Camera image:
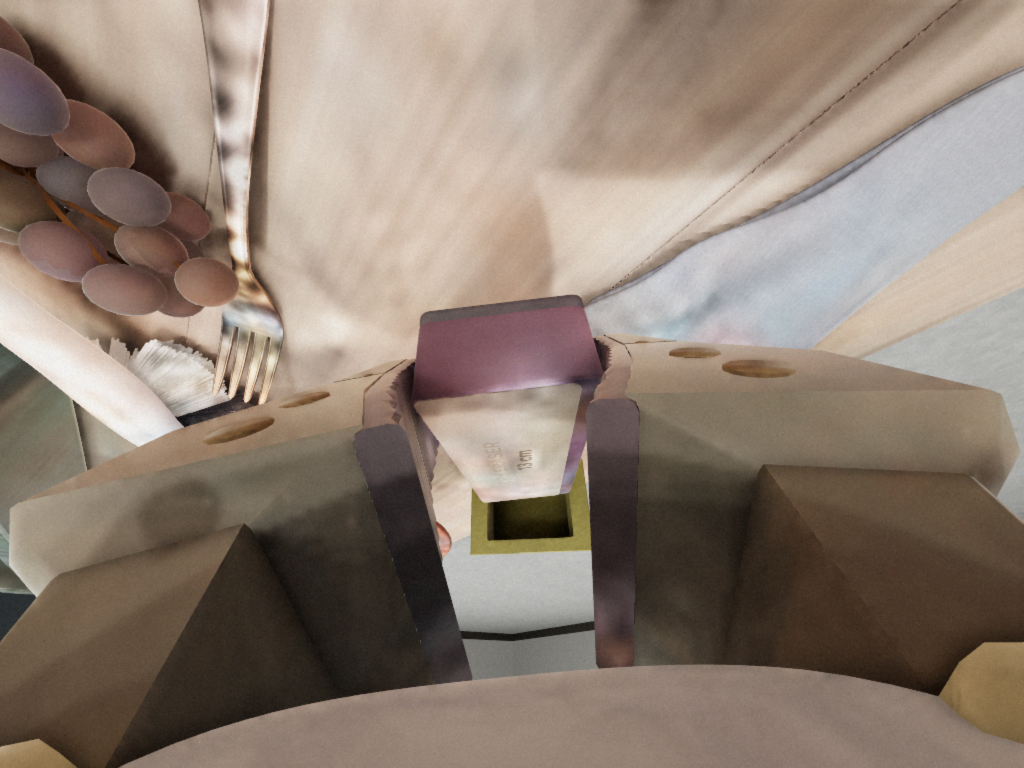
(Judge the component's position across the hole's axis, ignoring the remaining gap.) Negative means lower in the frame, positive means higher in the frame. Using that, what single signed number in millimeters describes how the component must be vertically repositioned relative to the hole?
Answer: -20.2 mm

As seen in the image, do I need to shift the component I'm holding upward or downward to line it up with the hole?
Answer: downward

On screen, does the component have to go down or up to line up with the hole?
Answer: Down

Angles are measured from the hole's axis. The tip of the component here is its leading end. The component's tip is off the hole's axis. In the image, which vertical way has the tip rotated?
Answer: Down

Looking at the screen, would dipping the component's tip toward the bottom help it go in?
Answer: No

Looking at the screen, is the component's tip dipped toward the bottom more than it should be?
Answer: Yes

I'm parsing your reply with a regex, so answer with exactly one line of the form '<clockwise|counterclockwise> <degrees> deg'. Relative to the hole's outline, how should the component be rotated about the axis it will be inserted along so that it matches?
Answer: clockwise 3 deg

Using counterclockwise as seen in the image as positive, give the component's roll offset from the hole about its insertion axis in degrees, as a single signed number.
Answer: 3

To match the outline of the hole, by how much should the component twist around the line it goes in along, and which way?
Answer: Clockwise, 3°.

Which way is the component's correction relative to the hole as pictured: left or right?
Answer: Right

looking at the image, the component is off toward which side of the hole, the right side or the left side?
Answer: the left side
